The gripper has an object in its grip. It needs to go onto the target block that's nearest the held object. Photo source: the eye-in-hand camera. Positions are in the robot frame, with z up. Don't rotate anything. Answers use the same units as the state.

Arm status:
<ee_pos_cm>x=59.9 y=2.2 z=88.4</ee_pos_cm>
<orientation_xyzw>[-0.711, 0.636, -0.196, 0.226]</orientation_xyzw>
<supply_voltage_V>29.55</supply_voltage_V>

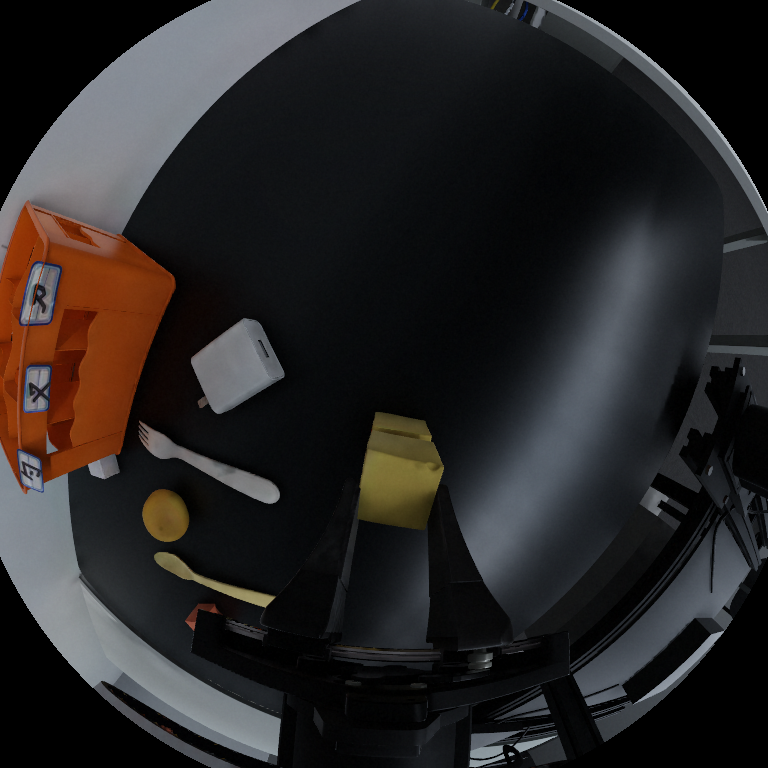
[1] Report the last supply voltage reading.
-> 29.55 V
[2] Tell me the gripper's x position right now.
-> 59.9
